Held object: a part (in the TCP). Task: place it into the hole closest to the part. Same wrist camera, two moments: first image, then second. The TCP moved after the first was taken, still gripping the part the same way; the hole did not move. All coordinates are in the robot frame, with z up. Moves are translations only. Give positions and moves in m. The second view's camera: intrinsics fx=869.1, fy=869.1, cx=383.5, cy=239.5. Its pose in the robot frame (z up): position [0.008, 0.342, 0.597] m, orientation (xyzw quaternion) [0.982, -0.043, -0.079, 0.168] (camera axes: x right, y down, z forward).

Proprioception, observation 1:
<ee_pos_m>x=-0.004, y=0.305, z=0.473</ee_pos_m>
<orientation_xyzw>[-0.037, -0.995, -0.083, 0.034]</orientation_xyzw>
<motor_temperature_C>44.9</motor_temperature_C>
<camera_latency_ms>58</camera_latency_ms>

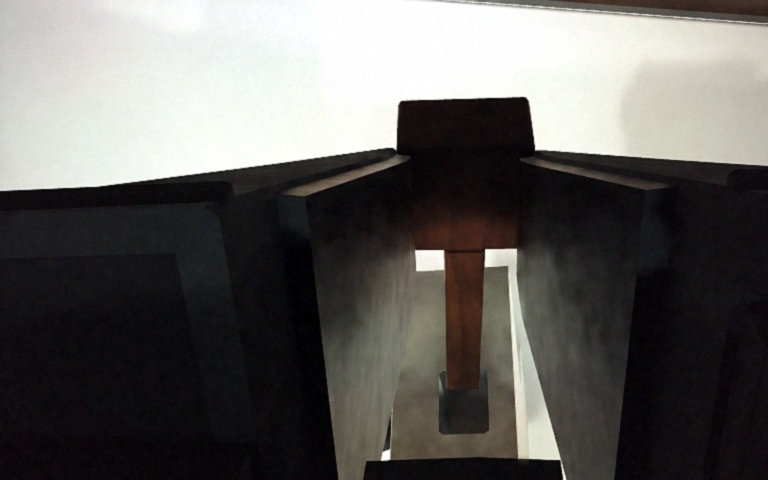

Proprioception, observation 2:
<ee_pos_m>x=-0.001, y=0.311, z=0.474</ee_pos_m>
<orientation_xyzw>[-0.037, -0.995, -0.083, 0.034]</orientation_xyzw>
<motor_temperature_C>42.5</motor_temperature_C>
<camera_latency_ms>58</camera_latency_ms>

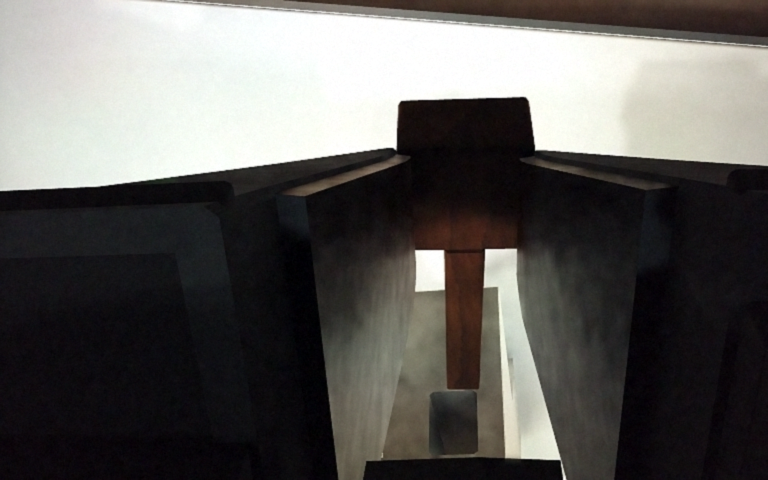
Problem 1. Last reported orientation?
[-0.037, -0.995, -0.083, 0.034]
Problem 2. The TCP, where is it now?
x=-0.001, y=0.311, z=0.474
